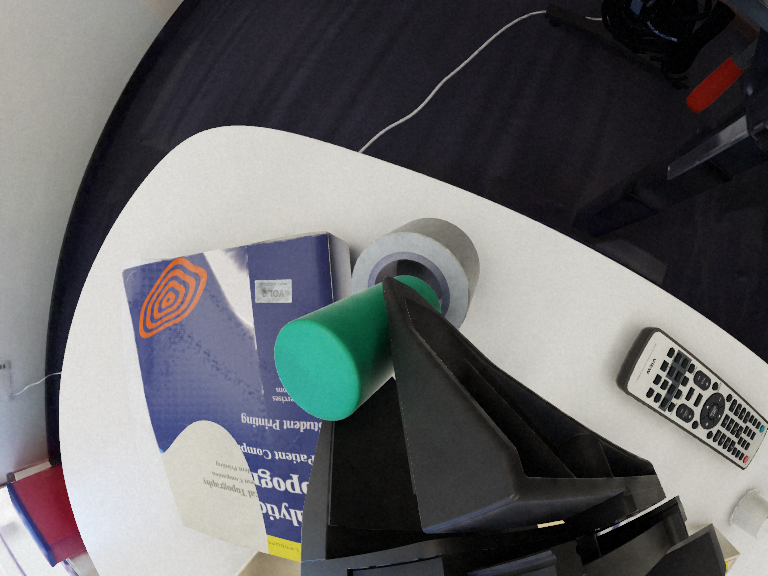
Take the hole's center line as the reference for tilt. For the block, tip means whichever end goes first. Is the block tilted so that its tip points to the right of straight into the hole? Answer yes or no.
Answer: yes
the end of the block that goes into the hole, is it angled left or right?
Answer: right
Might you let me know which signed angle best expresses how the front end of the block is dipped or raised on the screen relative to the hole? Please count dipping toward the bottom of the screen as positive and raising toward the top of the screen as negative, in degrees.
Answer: +6°
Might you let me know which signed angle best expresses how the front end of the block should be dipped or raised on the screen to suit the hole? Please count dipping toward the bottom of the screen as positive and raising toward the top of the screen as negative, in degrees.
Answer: -6°
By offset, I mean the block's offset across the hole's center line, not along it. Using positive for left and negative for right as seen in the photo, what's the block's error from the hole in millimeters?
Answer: -3.6 mm
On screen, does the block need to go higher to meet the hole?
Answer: Yes
